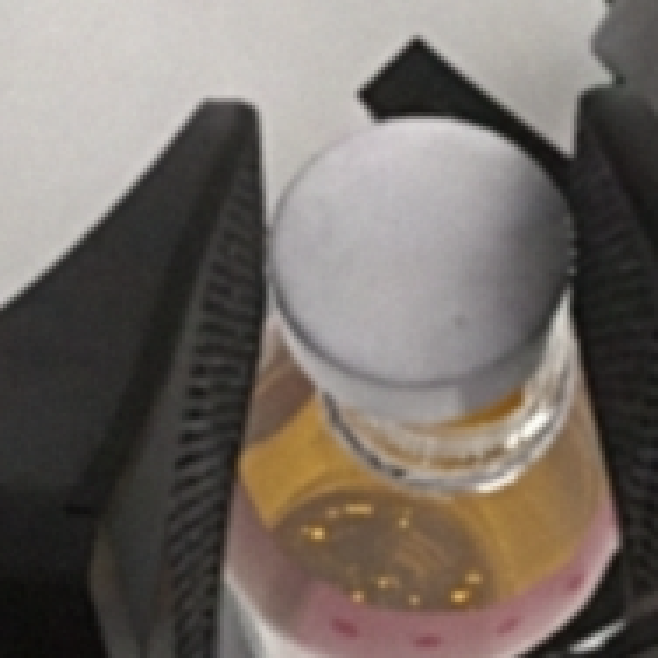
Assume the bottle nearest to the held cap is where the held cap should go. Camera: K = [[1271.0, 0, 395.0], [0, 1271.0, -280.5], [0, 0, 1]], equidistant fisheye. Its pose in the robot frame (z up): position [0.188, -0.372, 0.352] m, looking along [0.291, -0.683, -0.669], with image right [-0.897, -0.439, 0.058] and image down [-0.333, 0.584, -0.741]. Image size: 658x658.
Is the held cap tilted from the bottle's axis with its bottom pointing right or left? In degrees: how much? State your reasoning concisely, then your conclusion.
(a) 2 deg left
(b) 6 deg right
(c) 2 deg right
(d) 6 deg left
Bottom at (422,292)
10 mm back along its center line: (420,252)
If it were straight, that would be at (429,254)
The difference has a component of 10.0 px left
At about 10.16 px/mm, that's 10.0 / 10.16 = 1.0 mm
Its top leans asin(1.0 / 10) = 6° that way, so its bottom points right
Final answer: b

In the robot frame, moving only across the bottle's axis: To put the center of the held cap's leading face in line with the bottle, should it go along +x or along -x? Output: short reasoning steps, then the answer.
Move right ≈ 4.5 mm, along [-0.98, -0.22, 0.00]
Move farther from the camera ≈ -2.1 mm, along [0.22, -0.98, 0.00]
x: 4.5 × -0.98 + -2.1 × 0.22 = -4.9 mm
Final answer: -x

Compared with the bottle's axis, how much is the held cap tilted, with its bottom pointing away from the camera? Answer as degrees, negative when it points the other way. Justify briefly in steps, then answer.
Bottom at (422,292)
10 mm back along its center line: (420,252)
If it were straight, that would be at (429,254)
The difference has a component of 0.1 px farther from the camera
At about 9.04 px/mm, that's 0.1 / 9.04 = 0.0 mm
Its top leans asin(0.0 / 10) = 0° that way
Final answer: 0

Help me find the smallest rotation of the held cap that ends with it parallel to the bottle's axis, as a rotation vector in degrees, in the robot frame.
[1, -6, 0]

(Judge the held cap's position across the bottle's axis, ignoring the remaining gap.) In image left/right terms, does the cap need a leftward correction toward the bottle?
No

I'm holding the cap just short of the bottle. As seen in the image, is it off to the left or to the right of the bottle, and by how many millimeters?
To the left, 4.5 mm

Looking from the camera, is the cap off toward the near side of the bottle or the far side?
Far side

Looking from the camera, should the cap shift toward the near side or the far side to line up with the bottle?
Near side

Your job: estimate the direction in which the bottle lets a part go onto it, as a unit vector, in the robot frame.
[0.00, 0.00, -1.00]
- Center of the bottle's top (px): (454,334)
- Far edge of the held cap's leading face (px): (452,172)
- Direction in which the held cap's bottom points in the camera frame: [0.04, 0.76, 0.65]
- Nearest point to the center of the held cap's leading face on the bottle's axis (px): (459,319)
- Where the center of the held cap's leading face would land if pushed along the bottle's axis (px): (418,308)
